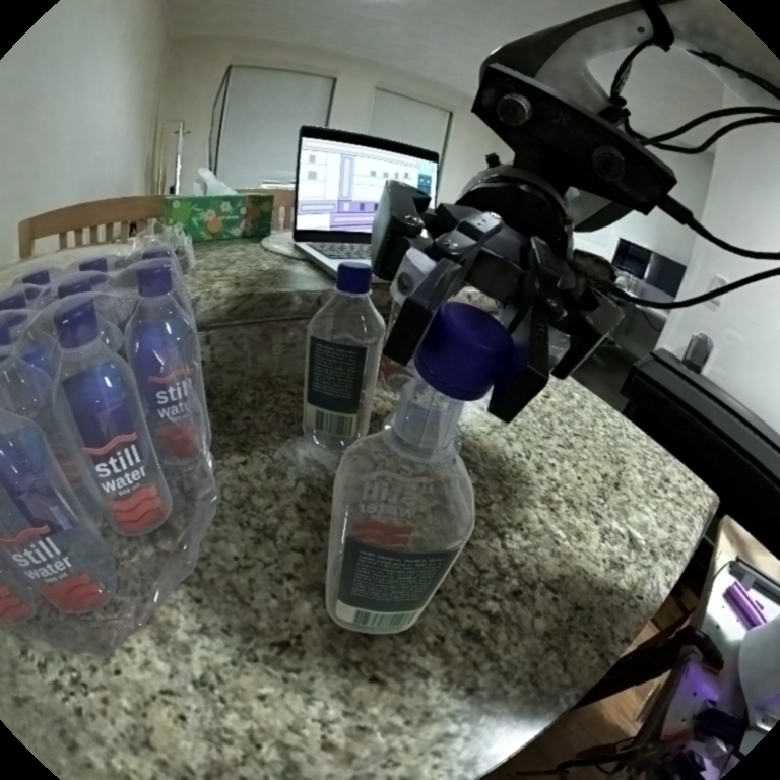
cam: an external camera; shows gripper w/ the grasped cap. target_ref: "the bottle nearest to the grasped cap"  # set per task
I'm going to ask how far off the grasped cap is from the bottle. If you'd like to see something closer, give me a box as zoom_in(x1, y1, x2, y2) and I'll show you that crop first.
zoom_in(340, 270, 520, 450)
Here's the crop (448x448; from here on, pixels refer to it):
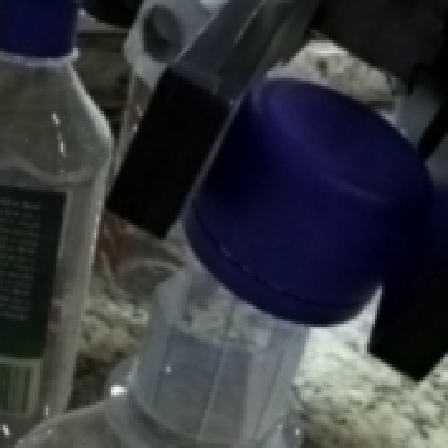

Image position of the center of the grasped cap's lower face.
(278, 249)

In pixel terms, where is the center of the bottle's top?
(233, 308)

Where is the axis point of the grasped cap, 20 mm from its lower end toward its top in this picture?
(344, 136)

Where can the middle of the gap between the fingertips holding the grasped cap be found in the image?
(300, 251)

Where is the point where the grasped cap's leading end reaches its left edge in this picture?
(183, 203)

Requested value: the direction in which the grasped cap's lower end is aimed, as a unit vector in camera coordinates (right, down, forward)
[-0.33, 0.68, 0.65]

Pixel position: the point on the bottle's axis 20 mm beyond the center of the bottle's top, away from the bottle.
(266, 187)

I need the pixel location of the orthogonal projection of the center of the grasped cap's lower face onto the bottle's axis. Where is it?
(253, 236)

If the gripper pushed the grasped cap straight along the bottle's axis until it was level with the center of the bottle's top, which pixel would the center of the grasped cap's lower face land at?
(256, 321)

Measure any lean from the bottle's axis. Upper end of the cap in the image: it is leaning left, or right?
right

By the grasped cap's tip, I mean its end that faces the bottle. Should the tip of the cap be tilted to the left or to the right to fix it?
The tip should be tilted to the right.

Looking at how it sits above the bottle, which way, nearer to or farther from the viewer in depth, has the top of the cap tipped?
Toward the viewer

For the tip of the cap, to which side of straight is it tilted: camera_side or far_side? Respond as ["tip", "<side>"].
["tip", "far_side"]
